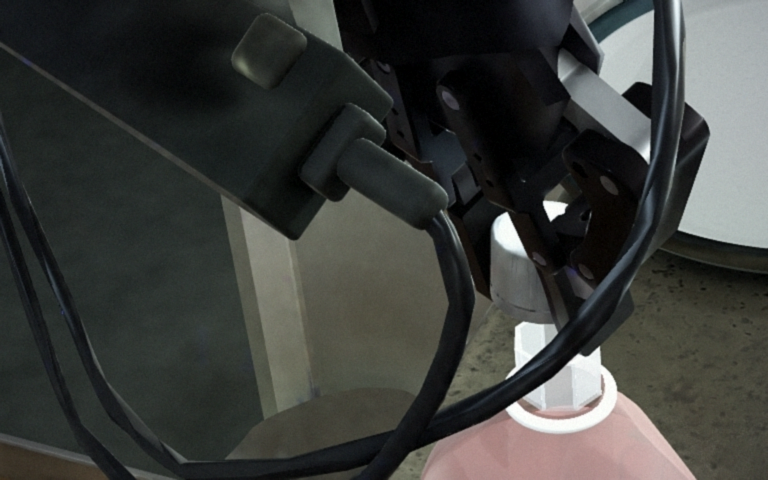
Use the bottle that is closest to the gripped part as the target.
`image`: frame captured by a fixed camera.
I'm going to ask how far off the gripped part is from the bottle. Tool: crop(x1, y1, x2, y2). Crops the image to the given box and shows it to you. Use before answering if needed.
crop(430, 250, 640, 460)
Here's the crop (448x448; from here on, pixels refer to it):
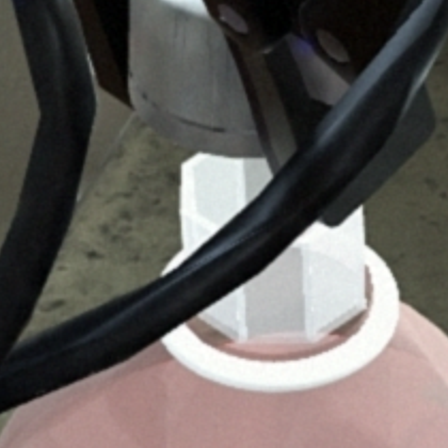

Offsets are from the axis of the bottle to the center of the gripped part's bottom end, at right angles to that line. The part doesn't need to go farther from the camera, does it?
No, it doesn't.

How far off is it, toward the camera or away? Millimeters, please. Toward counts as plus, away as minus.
-9 mm

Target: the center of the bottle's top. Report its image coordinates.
(271, 184)

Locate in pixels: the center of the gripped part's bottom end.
(248, 89)

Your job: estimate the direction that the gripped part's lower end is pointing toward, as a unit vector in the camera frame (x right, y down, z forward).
[0.03, 0.83, 0.55]

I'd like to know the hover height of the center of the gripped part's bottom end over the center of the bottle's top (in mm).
9

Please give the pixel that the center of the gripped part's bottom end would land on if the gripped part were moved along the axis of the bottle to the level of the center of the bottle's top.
(251, 141)

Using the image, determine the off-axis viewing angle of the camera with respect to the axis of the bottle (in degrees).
50

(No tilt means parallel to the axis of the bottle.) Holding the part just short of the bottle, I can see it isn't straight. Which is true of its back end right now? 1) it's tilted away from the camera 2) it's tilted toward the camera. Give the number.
1

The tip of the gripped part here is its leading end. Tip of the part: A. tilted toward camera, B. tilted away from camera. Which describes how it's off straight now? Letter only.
A

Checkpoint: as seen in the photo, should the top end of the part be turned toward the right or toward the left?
left

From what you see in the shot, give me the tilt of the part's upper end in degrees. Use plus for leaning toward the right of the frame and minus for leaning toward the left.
4°
